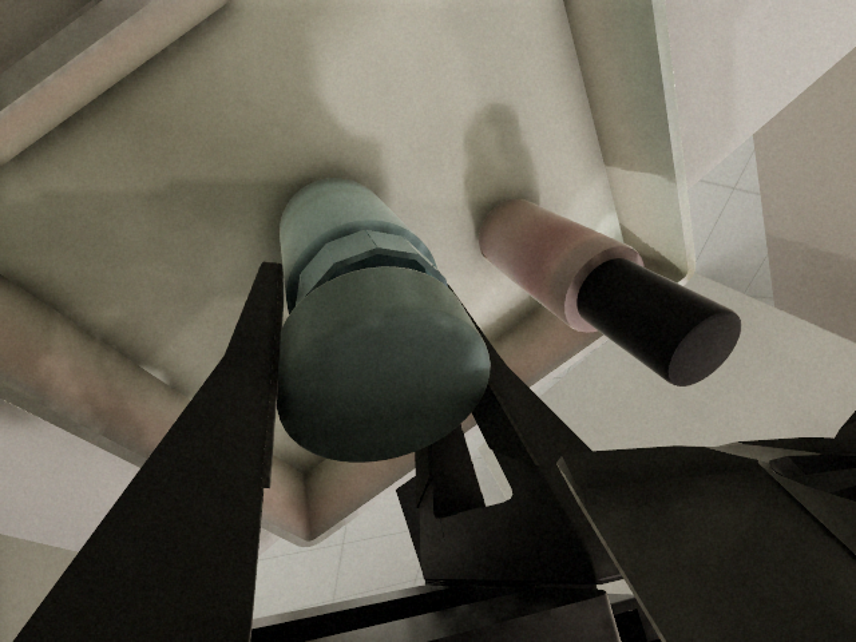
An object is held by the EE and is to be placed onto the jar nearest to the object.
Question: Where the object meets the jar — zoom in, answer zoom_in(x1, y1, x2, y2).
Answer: zoom_in(170, 120, 520, 470)
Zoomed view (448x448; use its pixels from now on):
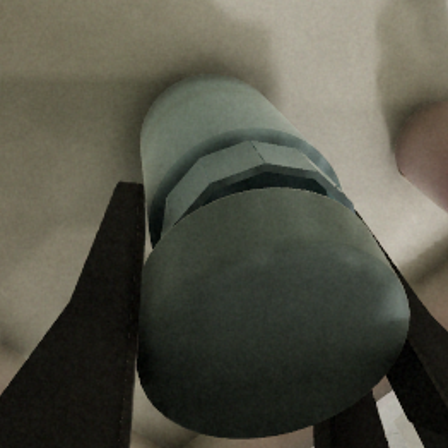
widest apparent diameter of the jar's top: 201 px
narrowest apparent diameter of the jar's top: 169 px
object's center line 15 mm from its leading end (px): (283, 353)
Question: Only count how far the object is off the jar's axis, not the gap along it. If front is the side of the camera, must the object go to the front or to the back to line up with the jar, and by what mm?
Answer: To the front, 2.1 mm.
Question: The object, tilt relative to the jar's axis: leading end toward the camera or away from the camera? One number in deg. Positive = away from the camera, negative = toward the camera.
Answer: -7
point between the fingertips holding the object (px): (239, 210)
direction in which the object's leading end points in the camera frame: [-0.29, -0.60, 0.75]
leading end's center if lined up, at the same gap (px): (276, 273)
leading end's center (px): (264, 289)
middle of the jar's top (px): (269, 259)
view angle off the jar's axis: 32°
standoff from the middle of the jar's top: 4.8 mm
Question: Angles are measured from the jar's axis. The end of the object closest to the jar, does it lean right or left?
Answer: It leans right.
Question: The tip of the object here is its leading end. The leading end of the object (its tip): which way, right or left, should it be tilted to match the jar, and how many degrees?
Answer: Left, 5°
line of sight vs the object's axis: 42°
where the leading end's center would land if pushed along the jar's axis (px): (258, 275)
